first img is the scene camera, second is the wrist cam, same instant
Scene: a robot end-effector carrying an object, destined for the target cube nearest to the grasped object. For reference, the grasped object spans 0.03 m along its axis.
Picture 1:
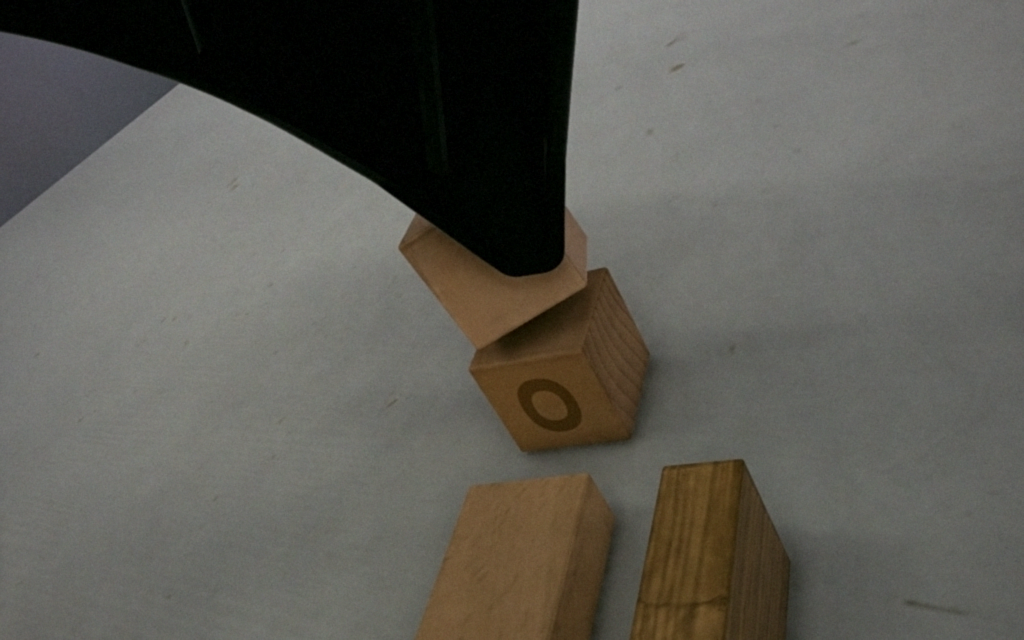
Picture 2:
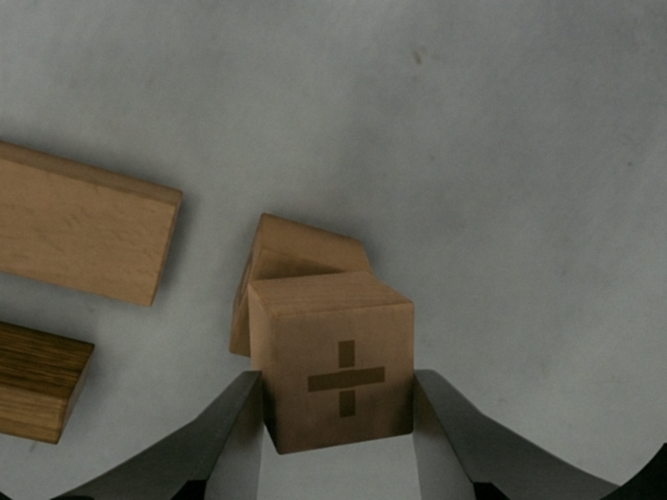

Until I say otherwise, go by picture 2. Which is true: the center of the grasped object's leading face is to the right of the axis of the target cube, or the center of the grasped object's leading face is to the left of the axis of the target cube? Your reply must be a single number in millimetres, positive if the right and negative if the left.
1.5

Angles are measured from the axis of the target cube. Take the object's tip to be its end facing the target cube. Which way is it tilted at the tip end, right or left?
left

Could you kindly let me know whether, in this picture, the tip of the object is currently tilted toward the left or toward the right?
The tip is tilted toward the left.

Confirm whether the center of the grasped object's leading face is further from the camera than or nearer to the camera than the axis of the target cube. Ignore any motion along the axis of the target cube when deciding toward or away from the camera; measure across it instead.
further

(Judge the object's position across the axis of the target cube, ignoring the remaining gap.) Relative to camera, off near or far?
Far

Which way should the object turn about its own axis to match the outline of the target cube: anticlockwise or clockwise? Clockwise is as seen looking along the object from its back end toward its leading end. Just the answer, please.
clockwise

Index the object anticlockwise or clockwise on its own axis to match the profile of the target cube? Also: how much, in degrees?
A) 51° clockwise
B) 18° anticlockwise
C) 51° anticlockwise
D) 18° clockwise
D

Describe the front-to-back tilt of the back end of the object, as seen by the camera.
Leaning toward the camera

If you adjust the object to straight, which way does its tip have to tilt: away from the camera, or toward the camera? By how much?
Toward the camera, 8 degrees
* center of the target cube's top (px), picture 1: (537, 316)
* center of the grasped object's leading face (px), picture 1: (535, 292)
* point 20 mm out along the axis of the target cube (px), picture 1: (500, 251)
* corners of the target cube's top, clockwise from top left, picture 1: (500, 287), (608, 264), (582, 350), (465, 370)
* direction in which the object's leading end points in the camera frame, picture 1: [0.57, 0.76, 0.31]
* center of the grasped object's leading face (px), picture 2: (310, 333)
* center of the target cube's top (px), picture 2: (301, 317)
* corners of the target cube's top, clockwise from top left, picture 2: (261, 247), (378, 279), (339, 381), (226, 354)
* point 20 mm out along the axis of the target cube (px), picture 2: (306, 357)
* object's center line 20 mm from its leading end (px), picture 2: (333, 361)
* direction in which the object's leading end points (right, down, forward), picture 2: [-0.29, -0.19, 0.94]
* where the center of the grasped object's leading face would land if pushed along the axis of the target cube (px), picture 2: (308, 323)
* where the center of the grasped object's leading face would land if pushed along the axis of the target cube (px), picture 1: (544, 309)
